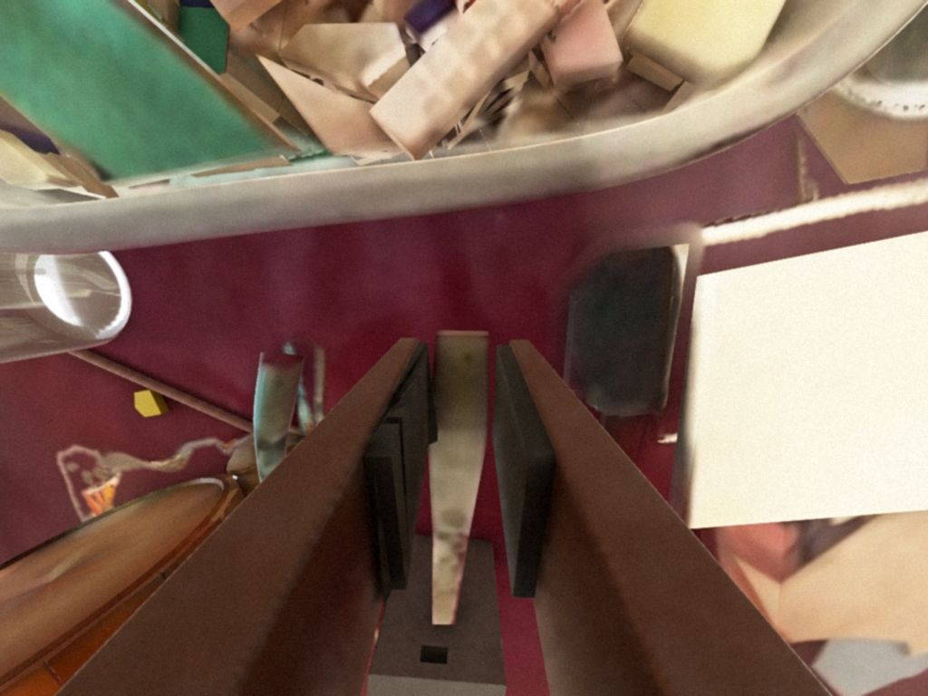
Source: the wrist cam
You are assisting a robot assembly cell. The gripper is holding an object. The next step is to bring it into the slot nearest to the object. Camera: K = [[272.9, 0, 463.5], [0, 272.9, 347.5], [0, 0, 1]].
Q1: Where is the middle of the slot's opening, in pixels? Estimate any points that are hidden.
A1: [434, 654]
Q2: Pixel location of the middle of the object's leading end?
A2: [444, 618]
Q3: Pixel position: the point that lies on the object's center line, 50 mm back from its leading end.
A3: [450, 527]
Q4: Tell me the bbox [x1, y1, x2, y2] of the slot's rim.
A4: [419, 645, 448, 664]
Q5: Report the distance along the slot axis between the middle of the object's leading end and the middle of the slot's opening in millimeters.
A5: 14.4 mm
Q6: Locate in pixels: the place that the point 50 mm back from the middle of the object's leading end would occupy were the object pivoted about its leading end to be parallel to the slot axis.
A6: [454, 508]
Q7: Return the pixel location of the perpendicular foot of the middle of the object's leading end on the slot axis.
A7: [436, 626]
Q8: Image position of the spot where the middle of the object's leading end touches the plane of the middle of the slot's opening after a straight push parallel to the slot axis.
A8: [441, 645]
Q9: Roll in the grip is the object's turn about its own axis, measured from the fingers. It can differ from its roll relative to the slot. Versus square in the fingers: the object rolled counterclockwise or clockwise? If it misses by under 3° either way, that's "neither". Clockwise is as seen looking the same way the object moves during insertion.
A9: neither
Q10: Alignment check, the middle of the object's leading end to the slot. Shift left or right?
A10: left
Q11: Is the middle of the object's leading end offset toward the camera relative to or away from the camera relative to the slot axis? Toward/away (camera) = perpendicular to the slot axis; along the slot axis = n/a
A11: away
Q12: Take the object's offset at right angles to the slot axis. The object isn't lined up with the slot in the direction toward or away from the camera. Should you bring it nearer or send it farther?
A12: Nearer
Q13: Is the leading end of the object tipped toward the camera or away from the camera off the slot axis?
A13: away
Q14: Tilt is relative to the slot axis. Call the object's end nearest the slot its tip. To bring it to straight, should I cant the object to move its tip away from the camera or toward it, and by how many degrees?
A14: Tip toward the camera, 8°
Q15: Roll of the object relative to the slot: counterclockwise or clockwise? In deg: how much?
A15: counterclockwise, 2°
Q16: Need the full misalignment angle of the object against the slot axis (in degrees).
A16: 8°
